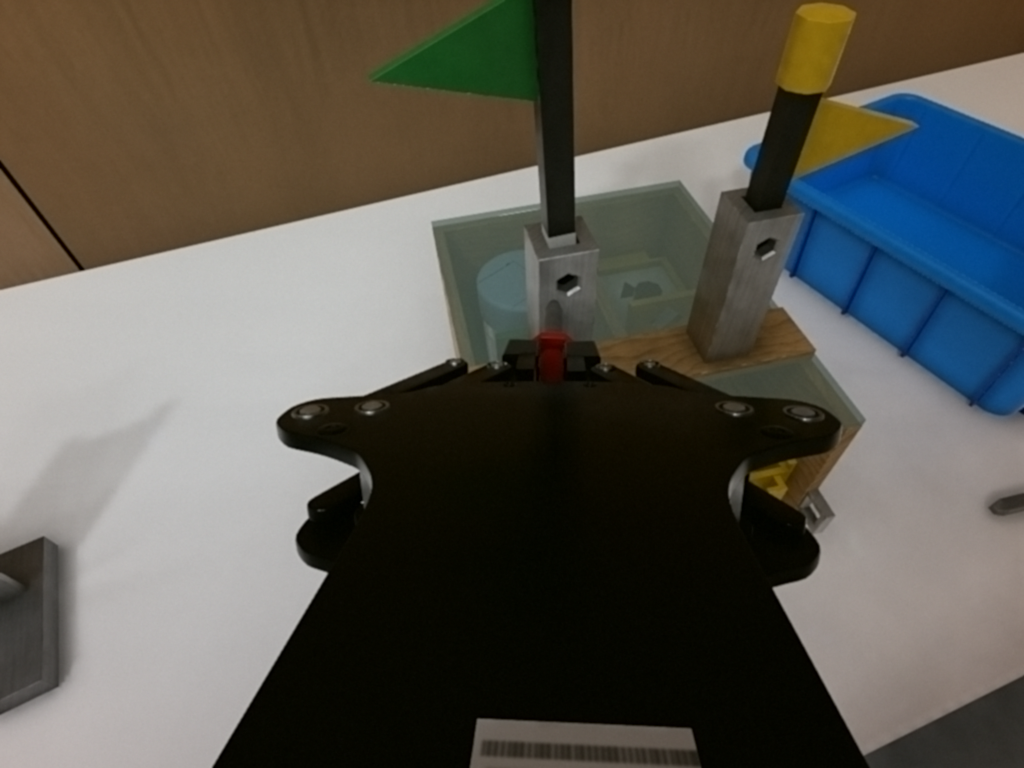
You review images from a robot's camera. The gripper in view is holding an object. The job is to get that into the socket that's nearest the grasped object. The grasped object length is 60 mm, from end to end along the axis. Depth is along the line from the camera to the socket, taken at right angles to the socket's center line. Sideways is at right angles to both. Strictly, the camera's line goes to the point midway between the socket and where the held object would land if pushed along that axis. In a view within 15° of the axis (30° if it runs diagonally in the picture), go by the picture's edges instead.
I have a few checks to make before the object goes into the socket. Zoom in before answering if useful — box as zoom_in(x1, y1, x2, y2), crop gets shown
zoom_in(500, 260, 630, 390)
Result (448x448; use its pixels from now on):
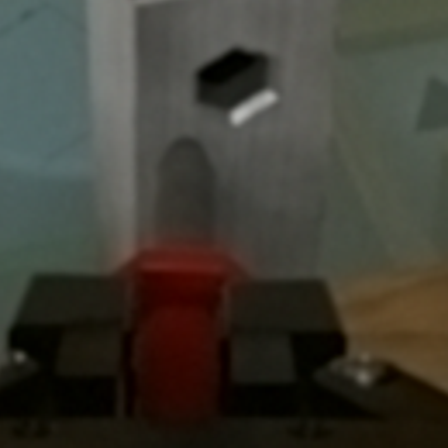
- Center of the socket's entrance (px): (234, 85)
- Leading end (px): (185, 149)
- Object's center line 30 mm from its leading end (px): (179, 345)
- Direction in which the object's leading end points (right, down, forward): [0.07, -0.65, 0.75]
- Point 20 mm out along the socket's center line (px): (296, 225)
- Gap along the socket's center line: 4 mm
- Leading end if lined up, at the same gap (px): (245, 110)
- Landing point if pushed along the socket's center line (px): (175, 123)
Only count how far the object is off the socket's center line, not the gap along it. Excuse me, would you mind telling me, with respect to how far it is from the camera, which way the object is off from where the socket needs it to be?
Too far from the camera
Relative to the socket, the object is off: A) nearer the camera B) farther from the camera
B
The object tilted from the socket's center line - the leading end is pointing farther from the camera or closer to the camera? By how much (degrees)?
Farther, 13.5°
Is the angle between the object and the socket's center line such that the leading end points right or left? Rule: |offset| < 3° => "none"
Right
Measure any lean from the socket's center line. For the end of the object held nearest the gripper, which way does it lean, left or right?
left
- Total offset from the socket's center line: 7 mm
